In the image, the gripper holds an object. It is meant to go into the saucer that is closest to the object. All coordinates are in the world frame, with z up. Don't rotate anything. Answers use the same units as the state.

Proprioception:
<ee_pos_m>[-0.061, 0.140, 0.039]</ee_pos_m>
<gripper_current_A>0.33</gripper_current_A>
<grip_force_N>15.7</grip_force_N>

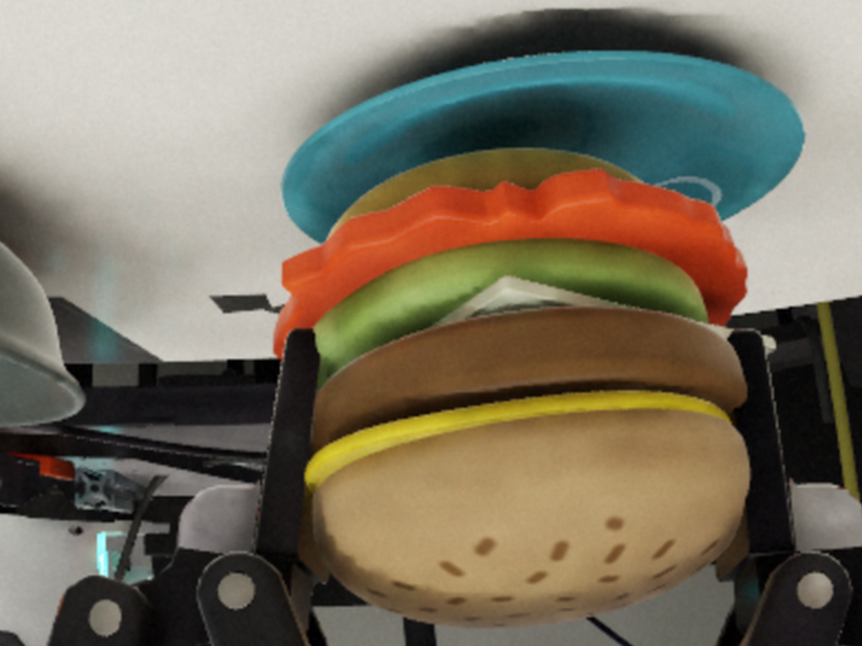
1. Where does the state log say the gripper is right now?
[-0.061, 0.140, 0.039]
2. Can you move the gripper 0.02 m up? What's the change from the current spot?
[0.000, 0.000, 0.020]
